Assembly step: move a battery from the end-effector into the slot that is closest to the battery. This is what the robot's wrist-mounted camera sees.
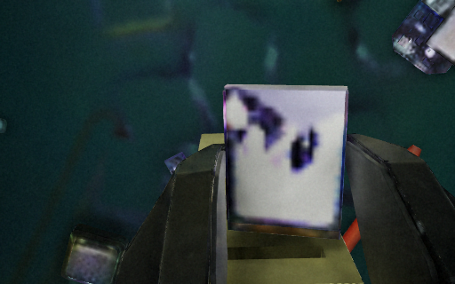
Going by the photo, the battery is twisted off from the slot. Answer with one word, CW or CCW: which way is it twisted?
CW

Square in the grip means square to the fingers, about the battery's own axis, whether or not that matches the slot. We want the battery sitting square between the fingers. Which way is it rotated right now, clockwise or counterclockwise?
Right now it's rotated clockwise, by 11°.

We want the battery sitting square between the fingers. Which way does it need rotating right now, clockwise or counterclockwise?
It needs rotating counterclockwise, by 11°.

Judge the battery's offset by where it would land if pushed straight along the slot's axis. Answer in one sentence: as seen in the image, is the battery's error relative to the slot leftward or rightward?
Its error is rightward.
